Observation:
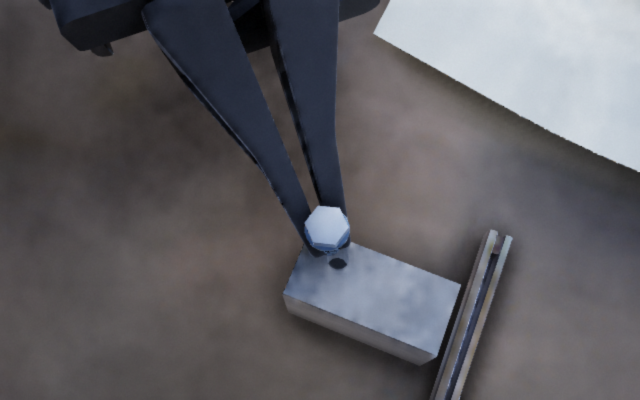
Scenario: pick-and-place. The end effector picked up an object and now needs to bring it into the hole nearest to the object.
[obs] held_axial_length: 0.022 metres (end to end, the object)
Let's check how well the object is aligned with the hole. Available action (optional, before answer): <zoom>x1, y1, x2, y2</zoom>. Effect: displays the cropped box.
<zoom>280, 200, 380, 300</zoom>
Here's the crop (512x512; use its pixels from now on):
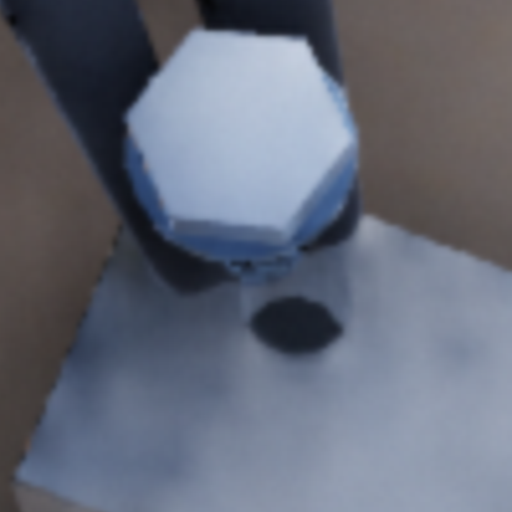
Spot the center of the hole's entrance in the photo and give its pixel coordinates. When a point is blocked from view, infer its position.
[297, 300]
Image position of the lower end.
[255, 238]
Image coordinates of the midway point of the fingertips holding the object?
[264, 266]
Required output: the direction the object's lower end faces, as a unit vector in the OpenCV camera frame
[0.05, 0.33, 0.94]
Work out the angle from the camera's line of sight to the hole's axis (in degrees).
13.4
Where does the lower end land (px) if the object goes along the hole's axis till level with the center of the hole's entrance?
[253, 284]
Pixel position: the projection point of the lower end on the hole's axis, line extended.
[300, 254]
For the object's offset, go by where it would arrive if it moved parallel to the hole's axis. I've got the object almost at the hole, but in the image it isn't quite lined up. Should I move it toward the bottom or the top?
bottom
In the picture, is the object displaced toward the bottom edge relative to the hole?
No
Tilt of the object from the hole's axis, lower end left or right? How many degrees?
2.6 deg right
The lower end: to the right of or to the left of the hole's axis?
left
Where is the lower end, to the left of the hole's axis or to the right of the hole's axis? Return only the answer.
left
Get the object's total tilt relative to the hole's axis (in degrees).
2.7
